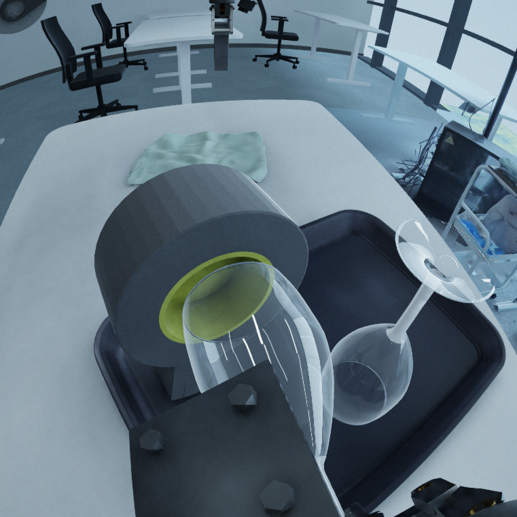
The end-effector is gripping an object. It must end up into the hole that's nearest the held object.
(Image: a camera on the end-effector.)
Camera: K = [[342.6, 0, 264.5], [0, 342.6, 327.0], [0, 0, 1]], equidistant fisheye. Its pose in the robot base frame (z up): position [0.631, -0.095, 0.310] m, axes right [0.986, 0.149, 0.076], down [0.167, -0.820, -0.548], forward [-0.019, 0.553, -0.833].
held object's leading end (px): (236, 305)
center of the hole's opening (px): (219, 302)
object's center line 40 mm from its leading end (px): (258, 353)
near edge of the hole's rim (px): (198, 270)
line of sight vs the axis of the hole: 56°
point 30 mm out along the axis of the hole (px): (241, 336)
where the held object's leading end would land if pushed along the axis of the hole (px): (228, 294)
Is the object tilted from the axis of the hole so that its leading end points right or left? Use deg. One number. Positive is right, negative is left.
7
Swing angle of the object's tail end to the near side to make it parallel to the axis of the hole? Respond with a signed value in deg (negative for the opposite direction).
-9
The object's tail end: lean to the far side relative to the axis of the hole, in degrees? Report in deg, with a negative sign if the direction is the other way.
-9
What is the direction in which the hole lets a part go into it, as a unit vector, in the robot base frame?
[-0.63, 0.78, 0.00]
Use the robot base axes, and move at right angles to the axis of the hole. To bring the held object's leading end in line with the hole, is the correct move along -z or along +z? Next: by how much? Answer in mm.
-z, 4.7 mm
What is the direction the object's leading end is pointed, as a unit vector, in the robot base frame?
[-0.49, 0.86, -0.11]
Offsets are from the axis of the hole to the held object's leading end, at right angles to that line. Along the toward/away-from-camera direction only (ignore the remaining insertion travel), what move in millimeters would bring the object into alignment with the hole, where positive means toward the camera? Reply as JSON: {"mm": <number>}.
{"mm": -2.3}
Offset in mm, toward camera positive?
2.3 mm
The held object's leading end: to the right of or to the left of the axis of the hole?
right
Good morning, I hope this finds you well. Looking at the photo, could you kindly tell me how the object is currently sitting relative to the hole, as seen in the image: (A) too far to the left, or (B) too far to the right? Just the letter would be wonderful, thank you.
B
